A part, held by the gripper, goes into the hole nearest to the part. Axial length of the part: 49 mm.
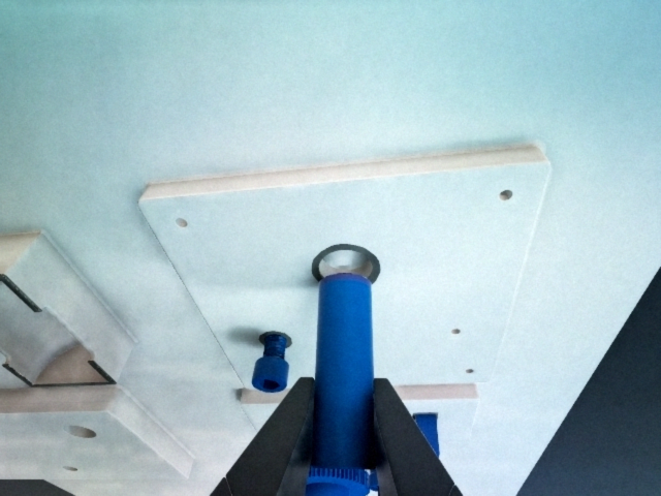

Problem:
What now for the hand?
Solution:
Tilt the part's tail end 18° toward the viewer, pivoting on its leading end. Then push it straight in.
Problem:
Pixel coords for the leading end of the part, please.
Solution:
(345, 283)
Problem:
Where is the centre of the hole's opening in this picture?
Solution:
(345, 269)
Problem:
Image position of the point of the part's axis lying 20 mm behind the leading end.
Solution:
(344, 348)
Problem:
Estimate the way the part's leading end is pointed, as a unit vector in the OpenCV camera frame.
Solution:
[0.03, -0.88, 0.48]
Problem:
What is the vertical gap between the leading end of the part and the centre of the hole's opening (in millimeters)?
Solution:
6.0
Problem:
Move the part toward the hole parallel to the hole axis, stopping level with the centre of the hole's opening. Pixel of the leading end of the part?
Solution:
(345, 269)
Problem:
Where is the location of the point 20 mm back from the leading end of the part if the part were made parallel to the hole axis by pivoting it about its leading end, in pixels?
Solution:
(344, 339)
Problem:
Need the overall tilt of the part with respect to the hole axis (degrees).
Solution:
18
